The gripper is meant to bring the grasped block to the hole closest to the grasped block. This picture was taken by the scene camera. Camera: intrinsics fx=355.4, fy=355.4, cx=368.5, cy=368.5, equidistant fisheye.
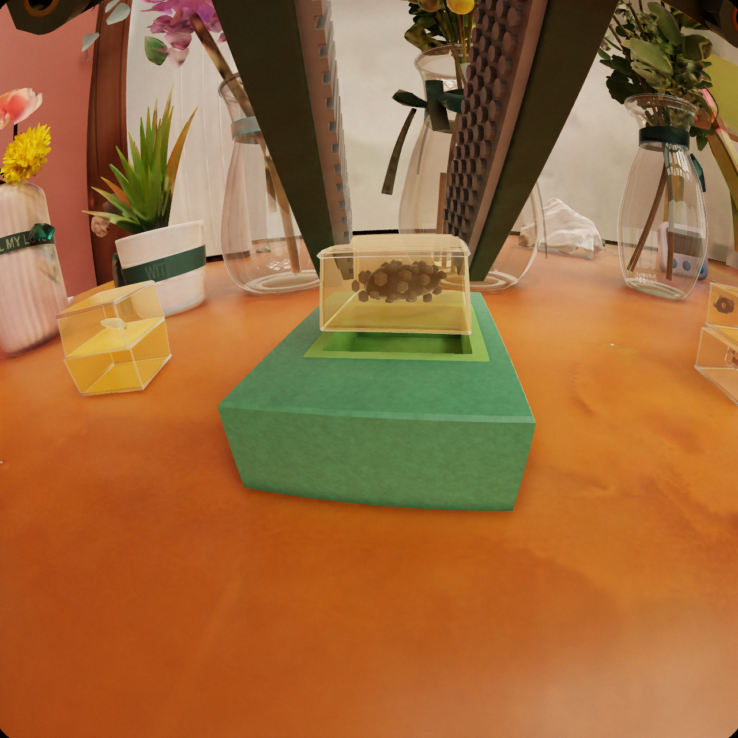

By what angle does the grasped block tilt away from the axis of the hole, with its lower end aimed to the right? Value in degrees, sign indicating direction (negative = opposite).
0
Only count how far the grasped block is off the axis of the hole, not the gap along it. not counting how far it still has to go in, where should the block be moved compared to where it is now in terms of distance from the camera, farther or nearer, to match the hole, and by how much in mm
farther, 1.5 mm
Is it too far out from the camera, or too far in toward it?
Too far in toward the camera, 1.5 mm.
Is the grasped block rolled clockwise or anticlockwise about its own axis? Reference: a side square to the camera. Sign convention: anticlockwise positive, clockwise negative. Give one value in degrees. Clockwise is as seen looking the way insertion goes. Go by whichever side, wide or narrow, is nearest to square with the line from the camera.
-7
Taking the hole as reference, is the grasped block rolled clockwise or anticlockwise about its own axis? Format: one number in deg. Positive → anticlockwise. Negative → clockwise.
-2
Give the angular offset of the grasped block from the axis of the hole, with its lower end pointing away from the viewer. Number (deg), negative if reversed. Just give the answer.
0
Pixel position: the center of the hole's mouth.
(402,324)
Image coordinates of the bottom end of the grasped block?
(403,308)
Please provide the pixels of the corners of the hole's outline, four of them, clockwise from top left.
(355,305), (462,306), (472,354), (321,350)
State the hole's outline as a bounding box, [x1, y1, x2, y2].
[321, 305, 472, 354]
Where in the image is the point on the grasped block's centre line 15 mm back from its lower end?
(401,243)
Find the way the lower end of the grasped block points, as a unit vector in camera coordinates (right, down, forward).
[0.06, 0.90, 0.44]
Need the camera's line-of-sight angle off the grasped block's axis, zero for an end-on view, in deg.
73°
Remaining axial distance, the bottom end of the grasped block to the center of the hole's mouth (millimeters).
4.4 mm
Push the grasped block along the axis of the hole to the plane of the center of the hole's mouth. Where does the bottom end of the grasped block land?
(403,327)
